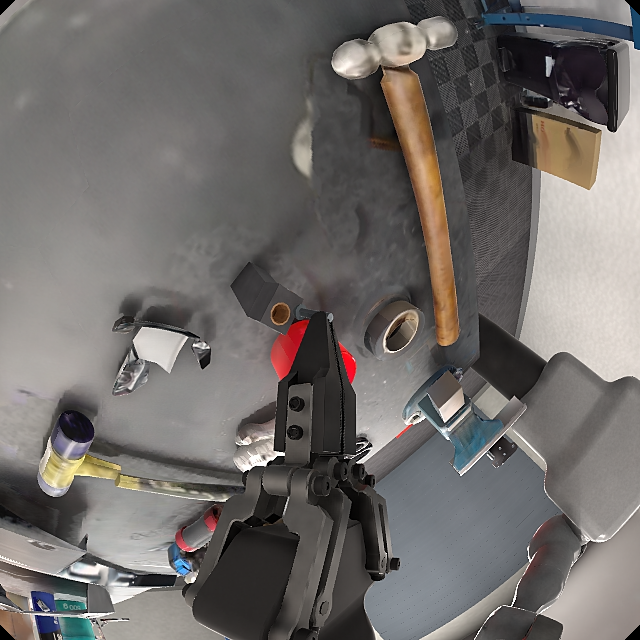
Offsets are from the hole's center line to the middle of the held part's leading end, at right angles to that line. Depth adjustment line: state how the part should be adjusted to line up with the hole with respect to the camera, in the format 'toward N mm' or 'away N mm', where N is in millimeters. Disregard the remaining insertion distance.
toward 3.2 mm

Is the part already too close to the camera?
No

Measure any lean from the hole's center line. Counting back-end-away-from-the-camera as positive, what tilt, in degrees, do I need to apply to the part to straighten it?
-11 degrees

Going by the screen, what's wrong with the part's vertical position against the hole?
It's high

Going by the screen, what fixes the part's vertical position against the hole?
Bring it lower

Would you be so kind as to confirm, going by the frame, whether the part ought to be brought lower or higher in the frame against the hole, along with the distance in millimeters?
Lower, 3.4 mm
